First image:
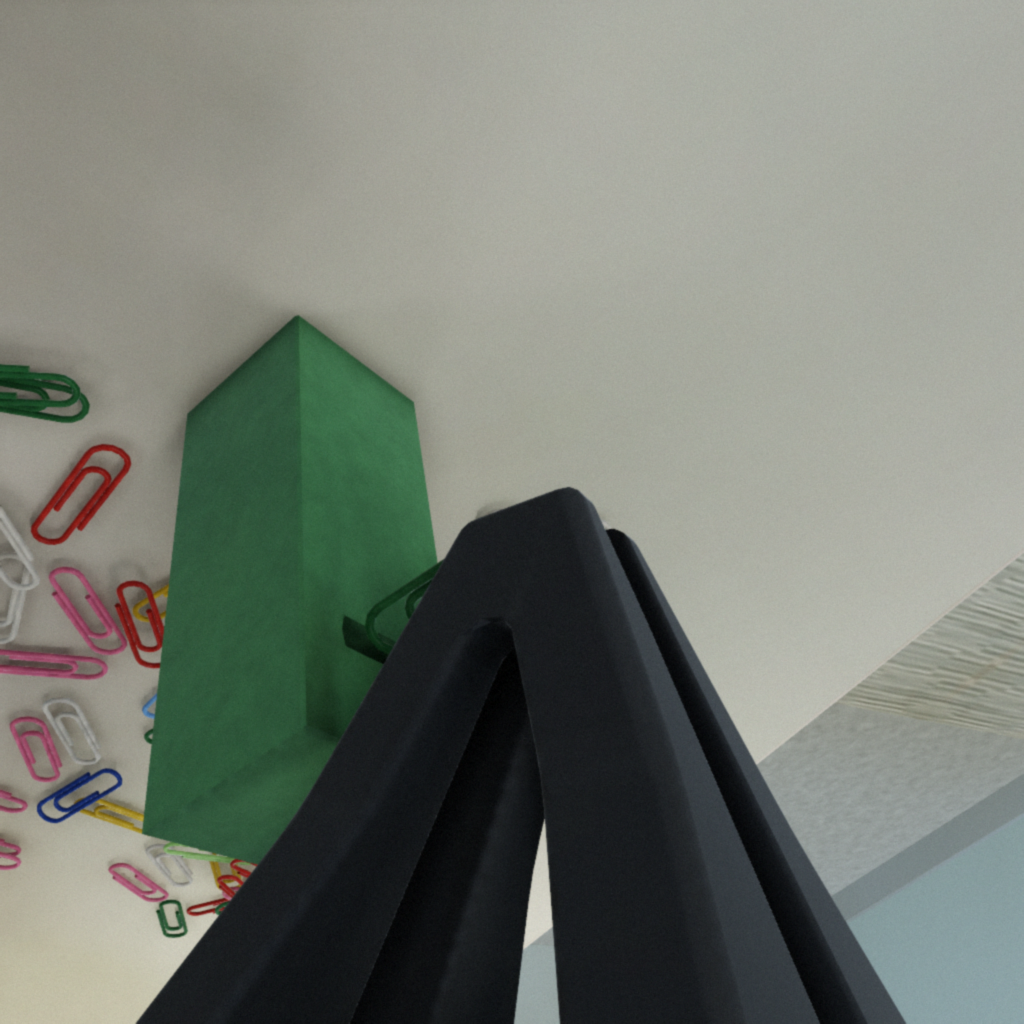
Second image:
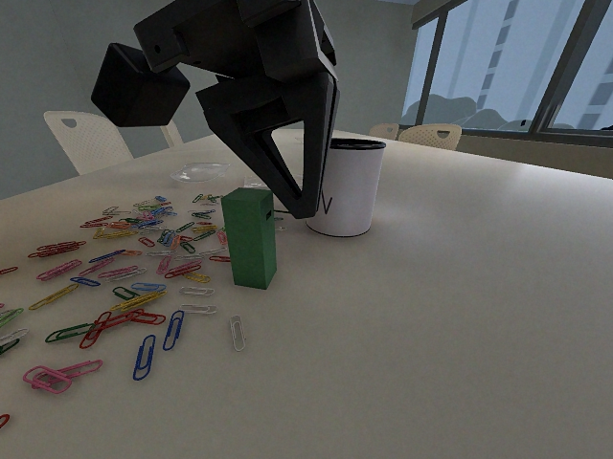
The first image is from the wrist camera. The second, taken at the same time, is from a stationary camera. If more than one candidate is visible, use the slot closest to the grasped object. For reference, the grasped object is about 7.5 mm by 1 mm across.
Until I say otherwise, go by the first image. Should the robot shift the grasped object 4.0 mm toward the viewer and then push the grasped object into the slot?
Not yet. That move goes the wrong way. Tilt the grasped object's rear end 2 deg toward the viewer, pivoting on its leading end. Turn it 27 deg anticlockwise, as seen from its rear end. Shift the grasped object 4.0 mm away from the viewer. Then push it straight in.
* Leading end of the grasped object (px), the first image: (373, 643)
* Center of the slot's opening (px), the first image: (376, 646)
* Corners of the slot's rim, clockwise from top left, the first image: (341, 613), (406, 647), (410, 677), (342, 644)
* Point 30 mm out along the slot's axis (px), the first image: (573, 512)
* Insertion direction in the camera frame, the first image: [-0.76, 0.53, 0.38]
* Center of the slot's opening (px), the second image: (268, 215)
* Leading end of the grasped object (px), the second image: (273, 210)
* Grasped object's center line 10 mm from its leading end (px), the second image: (286, 212)
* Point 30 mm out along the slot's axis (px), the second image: (309, 219)
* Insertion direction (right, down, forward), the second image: [-0.98, -0.11, 0.17]
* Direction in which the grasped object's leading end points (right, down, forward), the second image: [-0.97, -0.14, 0.20]
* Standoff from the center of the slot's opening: 2.5 mm
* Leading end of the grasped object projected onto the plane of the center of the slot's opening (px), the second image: (270, 210)
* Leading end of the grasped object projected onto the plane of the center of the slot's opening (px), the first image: (357, 653)
